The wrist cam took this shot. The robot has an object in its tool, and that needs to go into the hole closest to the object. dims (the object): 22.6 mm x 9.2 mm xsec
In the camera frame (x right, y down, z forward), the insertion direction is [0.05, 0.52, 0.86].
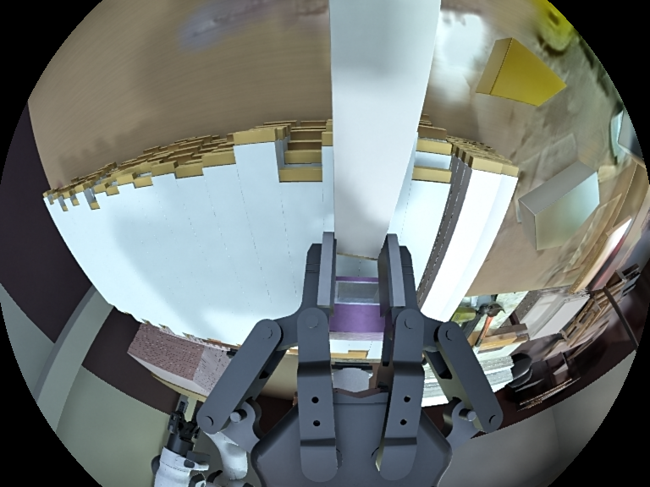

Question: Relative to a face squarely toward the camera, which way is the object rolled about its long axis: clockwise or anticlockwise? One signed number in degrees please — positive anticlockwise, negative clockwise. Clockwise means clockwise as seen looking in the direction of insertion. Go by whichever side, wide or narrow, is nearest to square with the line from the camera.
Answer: 0
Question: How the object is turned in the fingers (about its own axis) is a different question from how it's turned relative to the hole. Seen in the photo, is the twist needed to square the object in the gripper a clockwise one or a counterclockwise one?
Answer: It's a counterclockwise twist.
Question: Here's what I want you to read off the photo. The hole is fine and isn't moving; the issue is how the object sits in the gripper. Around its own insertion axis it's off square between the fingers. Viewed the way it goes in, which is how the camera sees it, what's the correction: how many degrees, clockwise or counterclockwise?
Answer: 9 degrees counterclockwise
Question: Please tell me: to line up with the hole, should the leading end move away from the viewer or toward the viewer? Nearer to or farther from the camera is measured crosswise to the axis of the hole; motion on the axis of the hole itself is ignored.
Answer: toward
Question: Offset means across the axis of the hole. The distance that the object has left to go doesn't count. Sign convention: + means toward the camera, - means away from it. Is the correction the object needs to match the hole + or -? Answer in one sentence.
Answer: The correction is +.
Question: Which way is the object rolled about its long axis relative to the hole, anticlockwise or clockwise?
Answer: clockwise
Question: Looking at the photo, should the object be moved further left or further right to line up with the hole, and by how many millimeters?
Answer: Further right, 6.5 mm
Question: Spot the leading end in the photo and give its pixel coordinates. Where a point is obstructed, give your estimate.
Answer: (356, 253)
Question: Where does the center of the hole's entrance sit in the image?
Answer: (359, 292)
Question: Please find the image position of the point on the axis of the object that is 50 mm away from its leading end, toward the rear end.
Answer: (366, 187)
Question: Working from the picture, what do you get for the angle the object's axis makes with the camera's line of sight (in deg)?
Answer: 29 degrees
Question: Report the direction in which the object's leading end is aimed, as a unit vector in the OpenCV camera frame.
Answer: [0.04, 0.52, 0.85]
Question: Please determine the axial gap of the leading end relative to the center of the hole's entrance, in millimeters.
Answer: 21.9 mm
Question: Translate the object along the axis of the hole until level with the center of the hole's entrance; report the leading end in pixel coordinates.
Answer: (353, 270)
